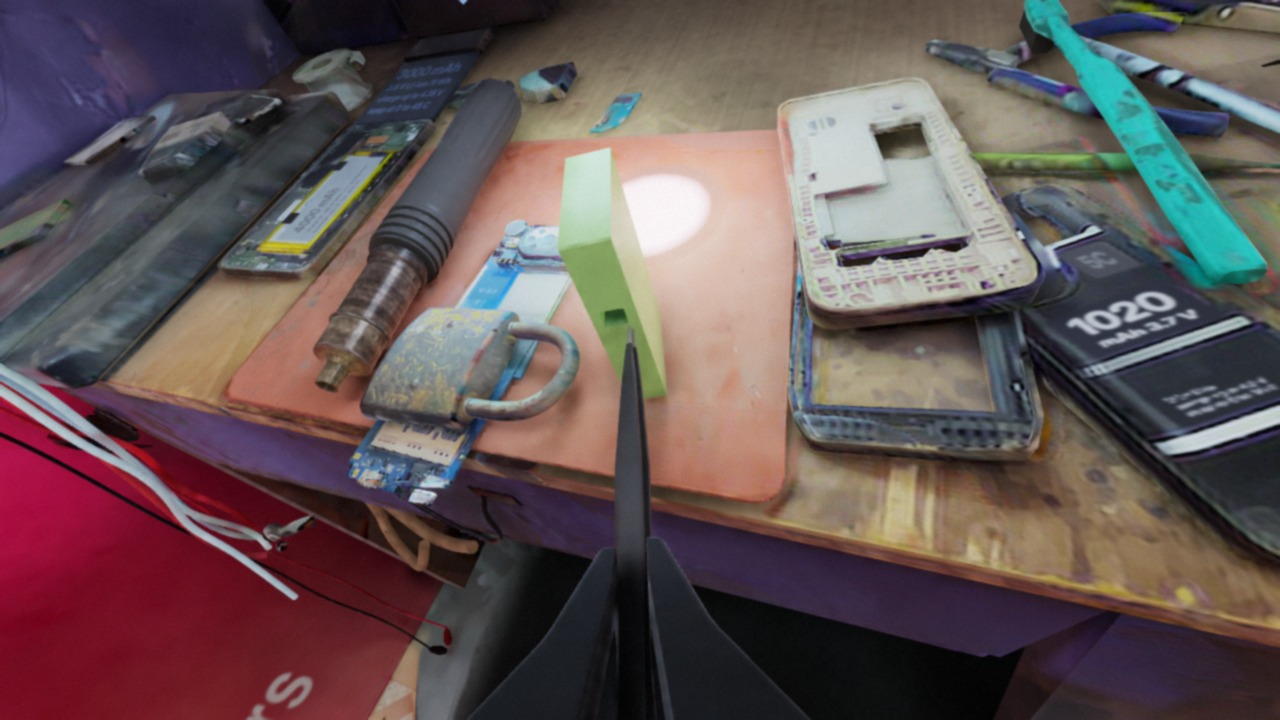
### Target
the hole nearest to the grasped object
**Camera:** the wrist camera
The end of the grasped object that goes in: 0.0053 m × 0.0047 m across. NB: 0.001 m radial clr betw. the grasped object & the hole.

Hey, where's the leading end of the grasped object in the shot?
(631, 327)

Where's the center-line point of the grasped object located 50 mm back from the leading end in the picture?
(632, 492)

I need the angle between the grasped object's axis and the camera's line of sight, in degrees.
50°

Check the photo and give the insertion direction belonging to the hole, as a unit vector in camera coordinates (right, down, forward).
[-0.04, -0.79, 0.61]

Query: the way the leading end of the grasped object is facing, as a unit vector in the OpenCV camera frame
[-0.01, -0.81, 0.59]

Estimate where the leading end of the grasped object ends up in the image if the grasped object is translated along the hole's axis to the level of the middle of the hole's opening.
(631, 323)

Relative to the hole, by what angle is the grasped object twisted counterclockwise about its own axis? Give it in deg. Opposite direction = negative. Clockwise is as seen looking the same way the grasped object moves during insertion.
19

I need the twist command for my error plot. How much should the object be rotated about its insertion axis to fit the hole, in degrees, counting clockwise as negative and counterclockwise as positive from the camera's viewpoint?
-19°

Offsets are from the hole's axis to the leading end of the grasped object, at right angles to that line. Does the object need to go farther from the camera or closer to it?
Closer to the camera, by 2.7 mm.

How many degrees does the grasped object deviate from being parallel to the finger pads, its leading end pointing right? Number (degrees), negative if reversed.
1

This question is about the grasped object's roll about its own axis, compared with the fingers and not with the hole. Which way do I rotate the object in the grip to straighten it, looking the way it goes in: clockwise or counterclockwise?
clockwise

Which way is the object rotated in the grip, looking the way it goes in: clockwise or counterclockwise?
counterclockwise

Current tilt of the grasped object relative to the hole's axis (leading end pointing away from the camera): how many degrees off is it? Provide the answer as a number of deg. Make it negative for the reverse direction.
-1

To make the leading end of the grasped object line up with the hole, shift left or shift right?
left

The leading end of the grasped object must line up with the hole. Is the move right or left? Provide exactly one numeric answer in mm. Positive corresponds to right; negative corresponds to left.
-4.9

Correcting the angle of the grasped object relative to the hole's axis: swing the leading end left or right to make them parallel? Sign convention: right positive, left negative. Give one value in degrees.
-1

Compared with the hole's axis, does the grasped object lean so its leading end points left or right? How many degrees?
right, 1°
